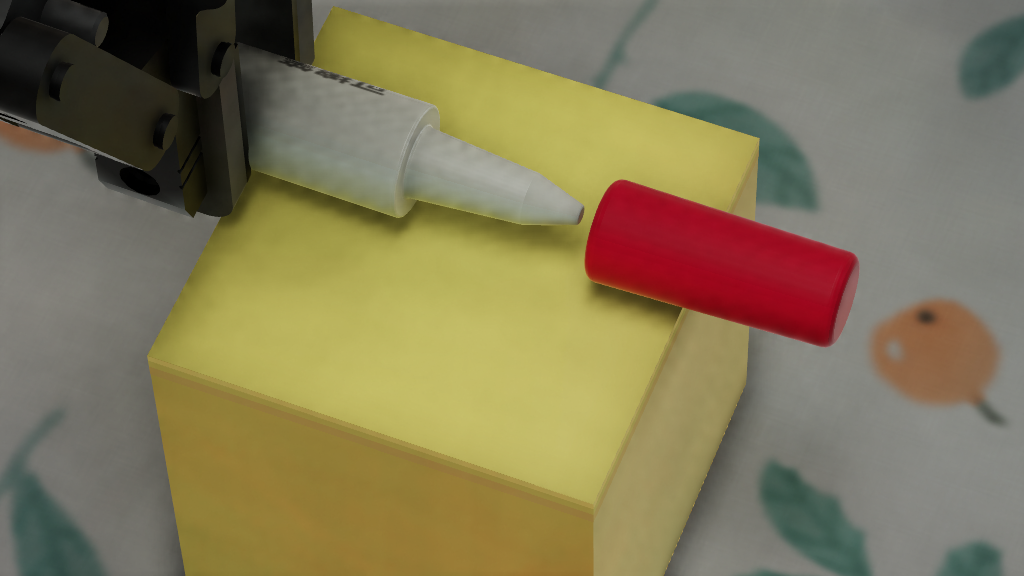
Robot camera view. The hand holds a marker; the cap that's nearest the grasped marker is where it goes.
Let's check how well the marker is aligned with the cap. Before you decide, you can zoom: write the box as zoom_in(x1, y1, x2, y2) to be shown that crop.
zoom_in(410, 90, 670, 350)
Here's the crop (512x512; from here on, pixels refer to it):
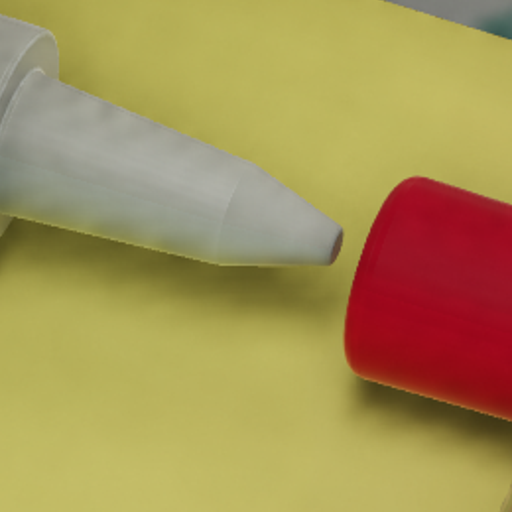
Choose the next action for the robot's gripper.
It's lined up and straight, so slide it straight in.
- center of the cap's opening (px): (375, 272)
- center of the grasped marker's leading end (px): (337, 247)
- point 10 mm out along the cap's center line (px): (250, 233)
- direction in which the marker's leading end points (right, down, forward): [0.92, 0.31, -0.23]
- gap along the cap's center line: 3.0 mm
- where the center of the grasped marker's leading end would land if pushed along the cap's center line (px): (375, 258)
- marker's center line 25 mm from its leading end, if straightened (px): (25, 152)
